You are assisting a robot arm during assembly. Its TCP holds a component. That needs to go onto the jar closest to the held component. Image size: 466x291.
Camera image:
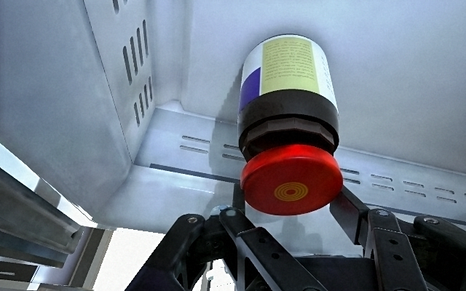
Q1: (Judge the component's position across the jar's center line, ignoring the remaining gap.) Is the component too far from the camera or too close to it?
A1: Too far from the camera, by 14 mm.
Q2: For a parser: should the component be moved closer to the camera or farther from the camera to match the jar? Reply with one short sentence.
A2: It should be moved closer to the camera.
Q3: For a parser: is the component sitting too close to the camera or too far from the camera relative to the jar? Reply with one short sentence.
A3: It is too far from the camera.
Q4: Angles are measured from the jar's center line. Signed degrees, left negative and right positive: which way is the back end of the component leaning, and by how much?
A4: +7°
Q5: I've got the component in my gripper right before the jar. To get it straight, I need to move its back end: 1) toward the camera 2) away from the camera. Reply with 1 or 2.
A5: 2
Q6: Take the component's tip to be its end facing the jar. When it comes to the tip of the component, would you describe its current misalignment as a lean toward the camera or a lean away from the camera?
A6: Away
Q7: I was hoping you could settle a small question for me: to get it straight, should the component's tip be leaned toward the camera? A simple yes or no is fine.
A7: Yes
